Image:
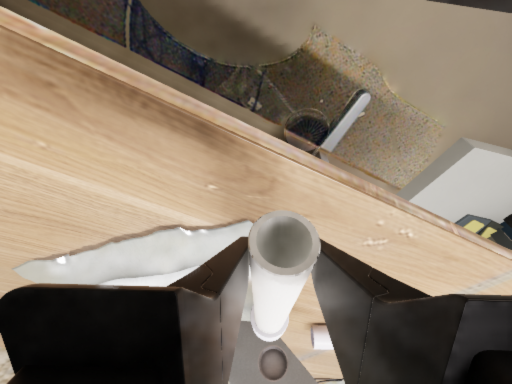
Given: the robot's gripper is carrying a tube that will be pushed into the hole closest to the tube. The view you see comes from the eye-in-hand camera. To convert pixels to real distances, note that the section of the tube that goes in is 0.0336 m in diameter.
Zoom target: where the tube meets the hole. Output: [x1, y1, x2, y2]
[160, 164, 380, 384]
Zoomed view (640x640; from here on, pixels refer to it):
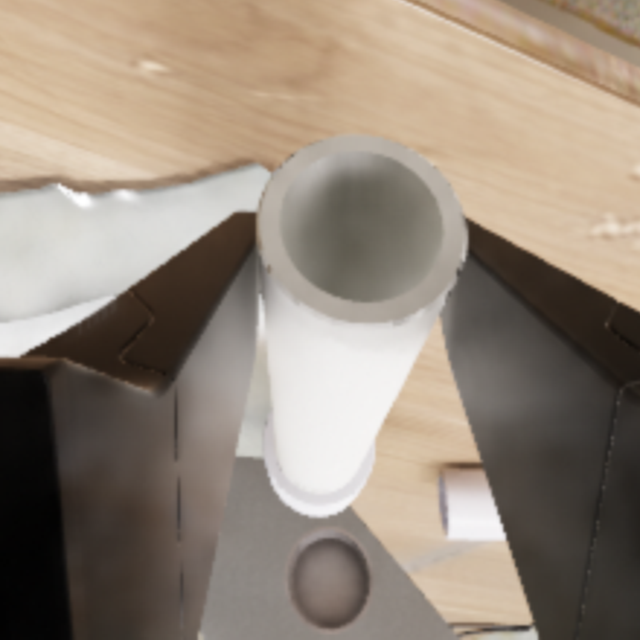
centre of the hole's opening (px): (328, 577)
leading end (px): (316, 457)
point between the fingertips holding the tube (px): (338, 245)
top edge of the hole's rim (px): (326, 530)
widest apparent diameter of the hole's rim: 100 px
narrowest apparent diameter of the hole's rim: 82 px
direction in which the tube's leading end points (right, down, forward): [0.02, 0.60, 0.80]
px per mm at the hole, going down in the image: 2.9
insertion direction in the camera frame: [0.10, 0.74, 0.67]

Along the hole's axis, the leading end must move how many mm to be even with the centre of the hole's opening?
Hard to tell when looking along the axis: about 76 to 113 mm. A side view would help.
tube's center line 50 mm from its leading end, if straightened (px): (305, 391)
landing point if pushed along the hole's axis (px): (332, 543)

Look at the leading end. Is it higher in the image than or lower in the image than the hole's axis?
higher

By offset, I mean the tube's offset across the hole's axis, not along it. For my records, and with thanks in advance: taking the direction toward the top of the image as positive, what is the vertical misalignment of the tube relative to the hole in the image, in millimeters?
+12 mm

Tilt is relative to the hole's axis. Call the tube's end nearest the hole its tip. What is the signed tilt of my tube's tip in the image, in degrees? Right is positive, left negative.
-5°

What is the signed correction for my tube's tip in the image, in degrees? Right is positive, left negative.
5°

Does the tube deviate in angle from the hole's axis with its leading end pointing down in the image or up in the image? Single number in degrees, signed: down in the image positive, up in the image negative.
-11

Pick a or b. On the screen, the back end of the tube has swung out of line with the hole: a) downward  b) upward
a
